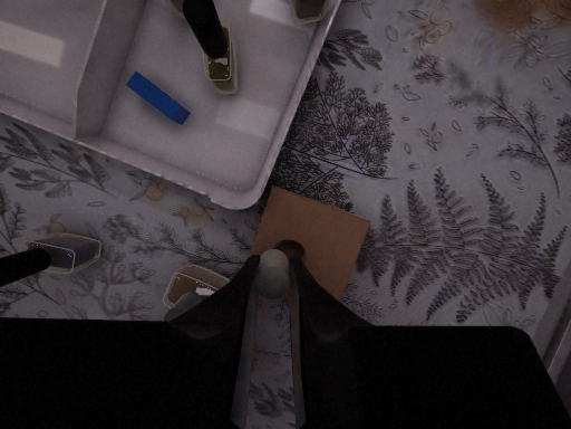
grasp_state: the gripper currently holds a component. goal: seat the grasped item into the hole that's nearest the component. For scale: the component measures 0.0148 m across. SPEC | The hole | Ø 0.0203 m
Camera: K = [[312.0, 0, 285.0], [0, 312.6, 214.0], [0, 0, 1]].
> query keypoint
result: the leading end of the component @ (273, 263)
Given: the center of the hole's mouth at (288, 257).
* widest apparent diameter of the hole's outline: 36 px
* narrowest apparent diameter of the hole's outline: 35 px
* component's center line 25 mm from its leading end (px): (272, 279)
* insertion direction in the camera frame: [-0.03, -0.12, 0.99]
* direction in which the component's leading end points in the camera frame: [-0.02, -0.12, 0.99]
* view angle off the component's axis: 16°
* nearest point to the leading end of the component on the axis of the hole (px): (289, 267)
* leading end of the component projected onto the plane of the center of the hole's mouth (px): (273, 253)

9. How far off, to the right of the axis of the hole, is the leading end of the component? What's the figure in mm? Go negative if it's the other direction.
-8

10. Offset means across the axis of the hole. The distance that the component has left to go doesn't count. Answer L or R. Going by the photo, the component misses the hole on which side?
L

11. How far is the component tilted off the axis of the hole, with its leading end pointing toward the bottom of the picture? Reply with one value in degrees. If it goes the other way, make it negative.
0

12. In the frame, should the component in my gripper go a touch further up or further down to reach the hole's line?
down

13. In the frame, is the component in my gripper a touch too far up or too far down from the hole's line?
up
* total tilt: 1°
